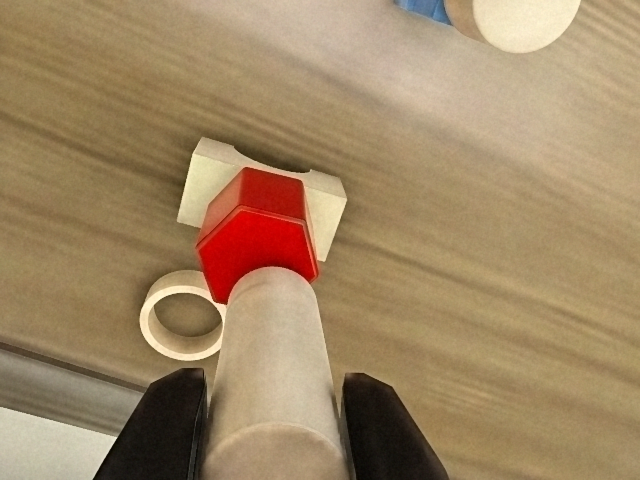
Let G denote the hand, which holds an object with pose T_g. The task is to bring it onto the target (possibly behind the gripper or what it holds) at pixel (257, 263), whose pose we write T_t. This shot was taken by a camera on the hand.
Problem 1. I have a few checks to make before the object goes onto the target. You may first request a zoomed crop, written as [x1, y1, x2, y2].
[40, 100, 420, 480]
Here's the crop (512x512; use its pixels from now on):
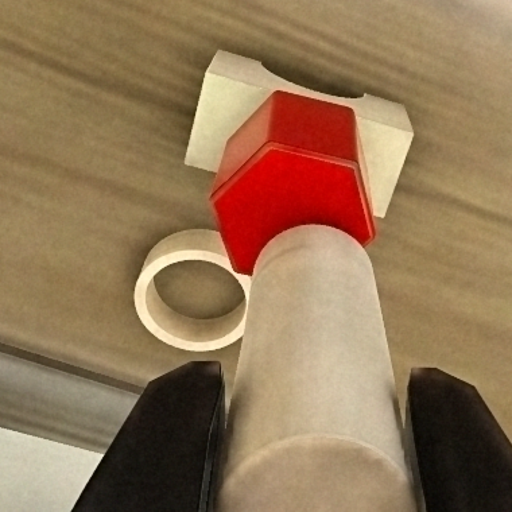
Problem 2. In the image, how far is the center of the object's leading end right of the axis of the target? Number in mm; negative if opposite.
5.3
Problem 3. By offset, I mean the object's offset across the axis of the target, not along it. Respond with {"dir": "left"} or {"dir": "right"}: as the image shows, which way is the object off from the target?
{"dir": "right"}
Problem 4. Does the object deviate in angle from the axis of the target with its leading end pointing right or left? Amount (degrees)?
0°
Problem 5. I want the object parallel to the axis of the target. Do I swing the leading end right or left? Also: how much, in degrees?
0°
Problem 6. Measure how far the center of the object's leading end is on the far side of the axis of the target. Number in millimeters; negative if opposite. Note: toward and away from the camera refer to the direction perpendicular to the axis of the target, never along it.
13.6
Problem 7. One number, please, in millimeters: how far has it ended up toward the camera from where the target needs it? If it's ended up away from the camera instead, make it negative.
-13.6 mm
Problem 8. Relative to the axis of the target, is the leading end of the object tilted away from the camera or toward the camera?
away
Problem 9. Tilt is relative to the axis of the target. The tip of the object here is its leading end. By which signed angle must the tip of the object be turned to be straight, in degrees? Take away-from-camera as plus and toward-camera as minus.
-9°
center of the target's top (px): (293, 220)
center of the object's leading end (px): (313, 279)
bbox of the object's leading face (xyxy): [252, 223, 373, 332]
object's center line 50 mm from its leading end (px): (312, 383)
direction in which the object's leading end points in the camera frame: [-0.07, -0.28, 0.96]
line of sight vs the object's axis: 23°
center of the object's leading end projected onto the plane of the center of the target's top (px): (313, 268)
